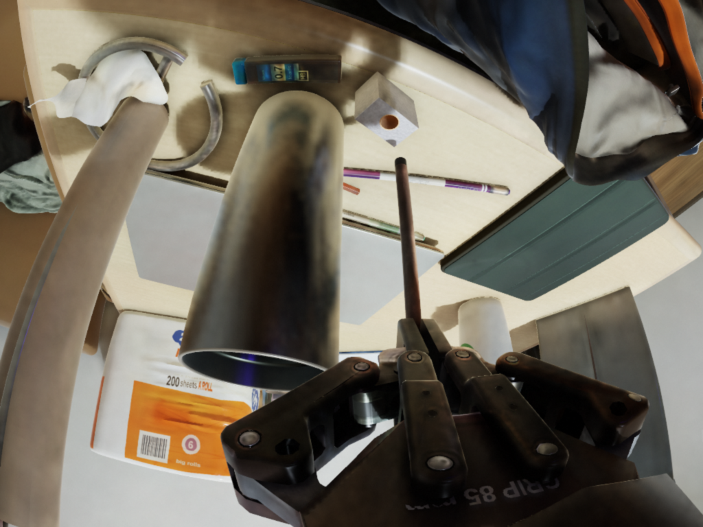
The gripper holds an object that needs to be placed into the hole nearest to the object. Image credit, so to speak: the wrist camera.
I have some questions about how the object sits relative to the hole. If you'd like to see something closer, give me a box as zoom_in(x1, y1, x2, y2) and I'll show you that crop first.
zoom_in(340, 80, 450, 190)
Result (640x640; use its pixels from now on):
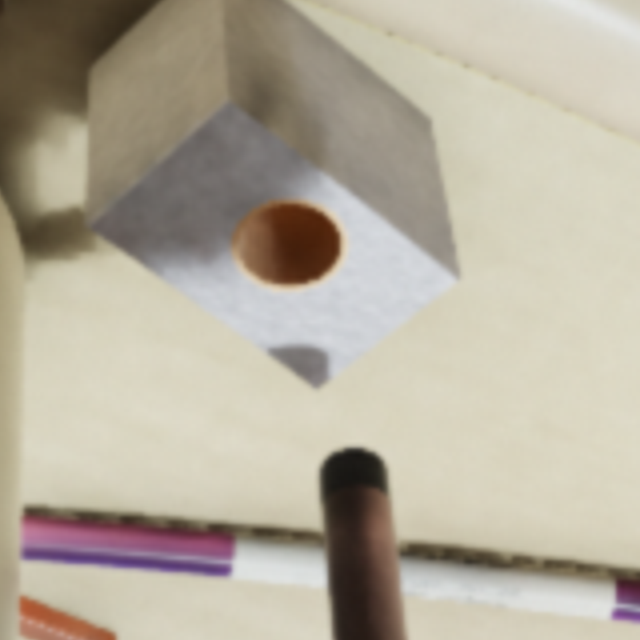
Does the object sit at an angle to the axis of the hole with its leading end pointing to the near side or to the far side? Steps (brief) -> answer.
If it were straight, the object would be seen about 42° from end-on
It's seen about 45° from end-on
Its rear end leans 45 - 42 = 3° to the far side, so its leading end points to the near side
=> Near side
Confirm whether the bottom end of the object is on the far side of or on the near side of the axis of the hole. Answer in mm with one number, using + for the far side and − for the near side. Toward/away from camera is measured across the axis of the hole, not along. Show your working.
Leading end at (352, 467), hole at (289, 245)
Gap along the axis ≈ 18.1 mm
Pushed straight in, it lands at (341, 366)
Its miss has a component of 124.5 px to the far side
Scale that way ≈ 6.76 px/mm
Offset = 124.5 / 6.76 = 18.4 mm
=> 18.4
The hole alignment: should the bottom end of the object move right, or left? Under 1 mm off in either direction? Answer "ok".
Left
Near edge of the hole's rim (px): (285, 203)
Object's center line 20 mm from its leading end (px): (366, 600)
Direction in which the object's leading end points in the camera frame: [0.01, -0.88, 0.47]
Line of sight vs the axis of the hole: 36 deg
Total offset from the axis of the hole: 19.0 mm
